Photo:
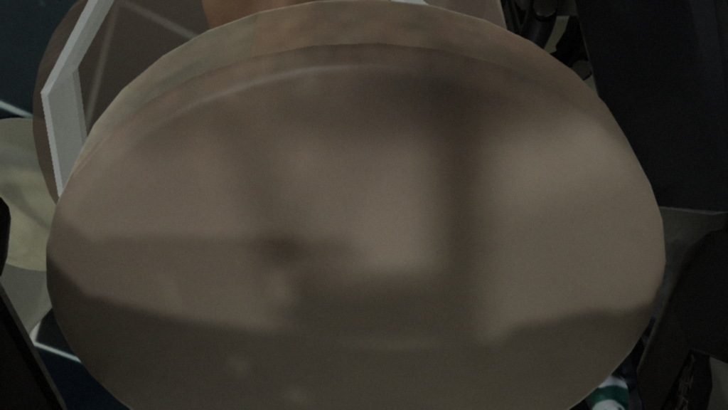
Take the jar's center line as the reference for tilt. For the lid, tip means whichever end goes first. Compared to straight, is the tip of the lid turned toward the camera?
Yes
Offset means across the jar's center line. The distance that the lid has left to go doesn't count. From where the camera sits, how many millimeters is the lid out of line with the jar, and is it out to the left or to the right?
19.8 mm, to the right
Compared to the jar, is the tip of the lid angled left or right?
Left.
